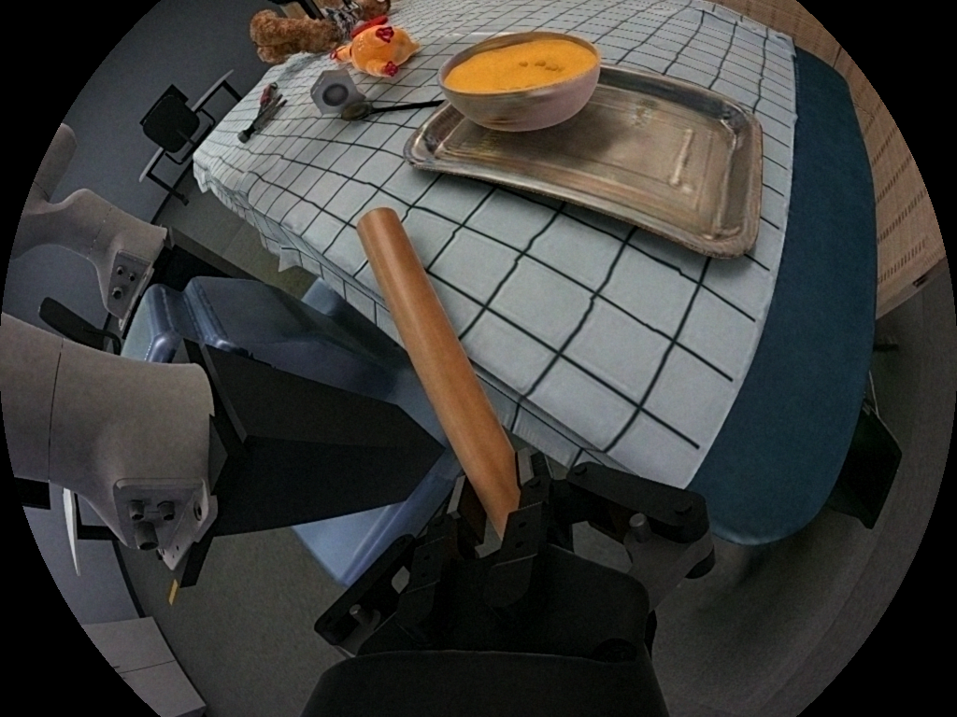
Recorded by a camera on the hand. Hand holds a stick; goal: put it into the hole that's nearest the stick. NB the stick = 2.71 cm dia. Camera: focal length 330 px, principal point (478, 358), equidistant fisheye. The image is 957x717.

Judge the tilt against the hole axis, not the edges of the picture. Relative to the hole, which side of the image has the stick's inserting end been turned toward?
Left
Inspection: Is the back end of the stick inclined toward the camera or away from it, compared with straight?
The back end is inclined 12° away from the camera.
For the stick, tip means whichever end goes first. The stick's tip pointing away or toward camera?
toward
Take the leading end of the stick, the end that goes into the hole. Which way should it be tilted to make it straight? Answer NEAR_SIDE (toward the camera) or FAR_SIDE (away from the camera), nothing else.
FAR_SIDE
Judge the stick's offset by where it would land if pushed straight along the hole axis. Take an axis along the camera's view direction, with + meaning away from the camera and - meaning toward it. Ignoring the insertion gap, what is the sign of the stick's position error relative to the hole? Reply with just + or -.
+
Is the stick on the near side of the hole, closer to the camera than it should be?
No
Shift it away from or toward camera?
Toward
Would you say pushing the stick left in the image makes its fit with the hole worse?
No
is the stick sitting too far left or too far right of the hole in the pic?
too far right
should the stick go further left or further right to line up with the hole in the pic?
further left
